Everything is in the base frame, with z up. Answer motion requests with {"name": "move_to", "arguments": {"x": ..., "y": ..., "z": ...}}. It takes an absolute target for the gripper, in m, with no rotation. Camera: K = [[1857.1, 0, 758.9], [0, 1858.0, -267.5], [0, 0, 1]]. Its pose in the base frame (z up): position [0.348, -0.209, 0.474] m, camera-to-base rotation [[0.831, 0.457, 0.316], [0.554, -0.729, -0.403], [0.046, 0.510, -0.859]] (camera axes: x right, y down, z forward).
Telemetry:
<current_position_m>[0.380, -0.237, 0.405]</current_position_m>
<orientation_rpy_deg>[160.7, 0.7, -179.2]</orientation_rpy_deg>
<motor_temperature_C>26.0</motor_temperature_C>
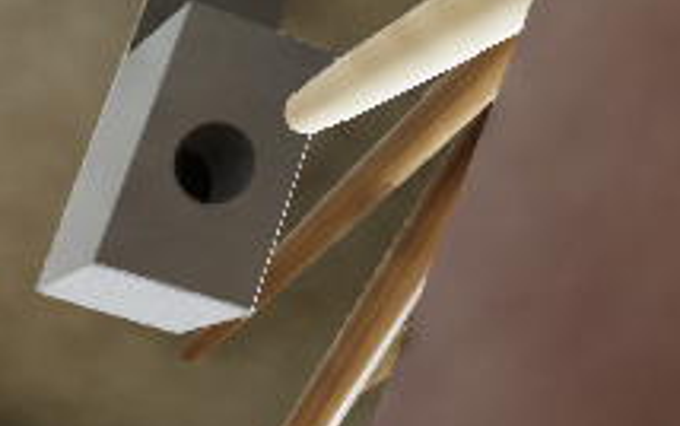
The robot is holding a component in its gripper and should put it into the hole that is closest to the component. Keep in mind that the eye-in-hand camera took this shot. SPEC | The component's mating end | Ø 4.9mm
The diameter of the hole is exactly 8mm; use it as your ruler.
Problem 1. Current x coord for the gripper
0.380
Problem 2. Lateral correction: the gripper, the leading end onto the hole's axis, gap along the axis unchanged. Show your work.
Now at [0.380, -0.237, 0.405]
Move by [-0.002, -0.001, 0.002]
x: 0.380 - 0.002 = 0.378
y: -0.237 - 0.001 = -0.238
z: 0.405 + 0.002 = 0.407
Final answer: {"name": "move_to", "arguments": {"x": 0.378, "y": -0.238, "z": 0.407}}
